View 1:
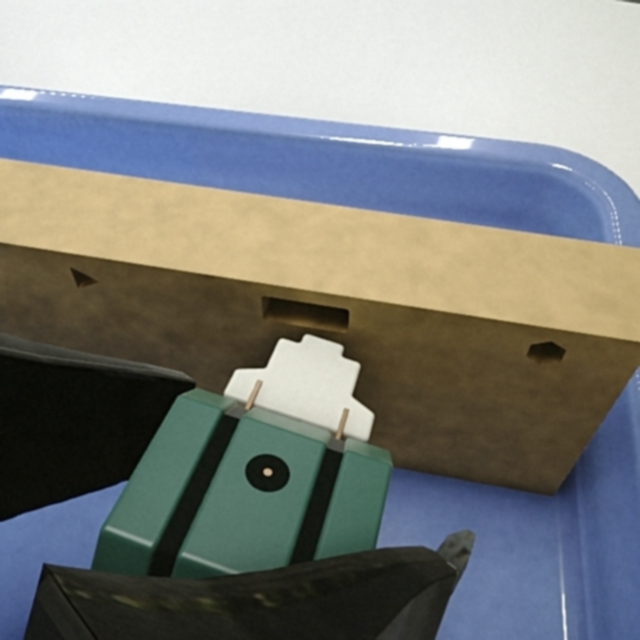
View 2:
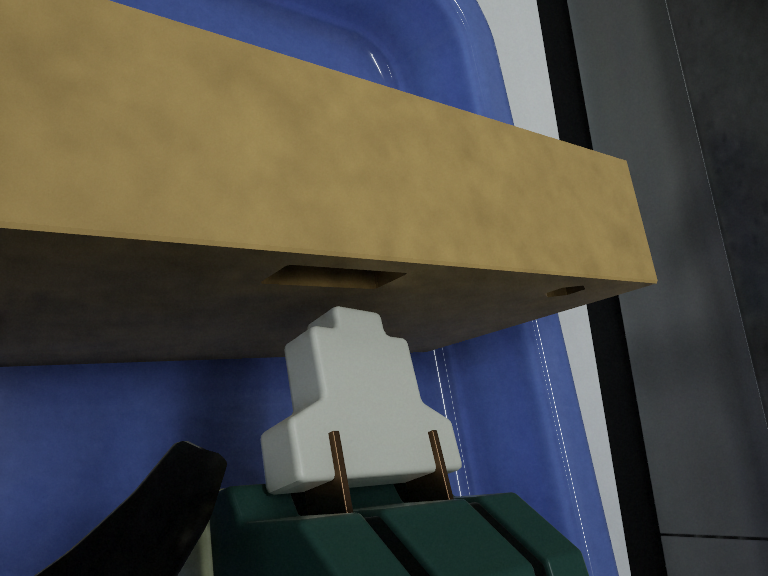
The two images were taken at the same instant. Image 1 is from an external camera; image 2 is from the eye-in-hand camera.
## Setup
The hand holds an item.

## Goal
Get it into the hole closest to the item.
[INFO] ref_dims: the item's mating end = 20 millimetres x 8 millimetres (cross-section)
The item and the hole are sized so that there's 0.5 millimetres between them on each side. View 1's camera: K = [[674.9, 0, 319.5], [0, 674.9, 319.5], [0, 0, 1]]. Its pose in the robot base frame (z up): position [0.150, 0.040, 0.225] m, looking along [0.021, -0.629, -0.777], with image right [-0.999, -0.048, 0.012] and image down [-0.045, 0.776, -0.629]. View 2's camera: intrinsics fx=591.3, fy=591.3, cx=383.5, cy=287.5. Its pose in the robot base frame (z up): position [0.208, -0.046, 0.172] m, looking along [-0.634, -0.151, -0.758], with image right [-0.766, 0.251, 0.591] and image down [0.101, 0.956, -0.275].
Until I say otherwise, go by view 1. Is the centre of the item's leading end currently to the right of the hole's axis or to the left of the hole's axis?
Right
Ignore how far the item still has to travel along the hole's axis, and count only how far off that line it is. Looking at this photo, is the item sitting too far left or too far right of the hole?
It's sitting too far right.
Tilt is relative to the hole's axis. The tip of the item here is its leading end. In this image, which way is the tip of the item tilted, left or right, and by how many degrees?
Right, 5 degrees
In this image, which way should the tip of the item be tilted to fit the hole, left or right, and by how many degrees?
Left, 5 degrees
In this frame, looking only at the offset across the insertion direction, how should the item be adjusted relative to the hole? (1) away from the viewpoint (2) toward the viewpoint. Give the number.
2
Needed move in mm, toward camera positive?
6.1 mm
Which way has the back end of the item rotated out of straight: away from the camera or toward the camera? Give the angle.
Toward the camera, 11°
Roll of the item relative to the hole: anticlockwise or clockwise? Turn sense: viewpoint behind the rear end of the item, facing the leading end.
Clockwise
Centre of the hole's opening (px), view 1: (305, 314)
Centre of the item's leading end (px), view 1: (321, 350)
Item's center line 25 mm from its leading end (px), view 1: (293, 425)
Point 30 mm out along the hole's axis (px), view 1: (275, 422)
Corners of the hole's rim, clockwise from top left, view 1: (261, 295), (349, 309), (347, 333), (263, 319)
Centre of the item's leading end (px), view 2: (343, 318)
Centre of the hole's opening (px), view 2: (336, 278)
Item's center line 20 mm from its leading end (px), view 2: (366, 440)
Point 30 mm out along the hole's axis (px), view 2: (361, 485)
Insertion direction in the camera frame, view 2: [-0.14, -0.96, 0.24]
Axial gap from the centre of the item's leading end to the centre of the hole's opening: 4.5 mm
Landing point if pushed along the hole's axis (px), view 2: (340, 291)
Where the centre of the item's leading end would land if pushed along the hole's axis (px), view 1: (325, 335)
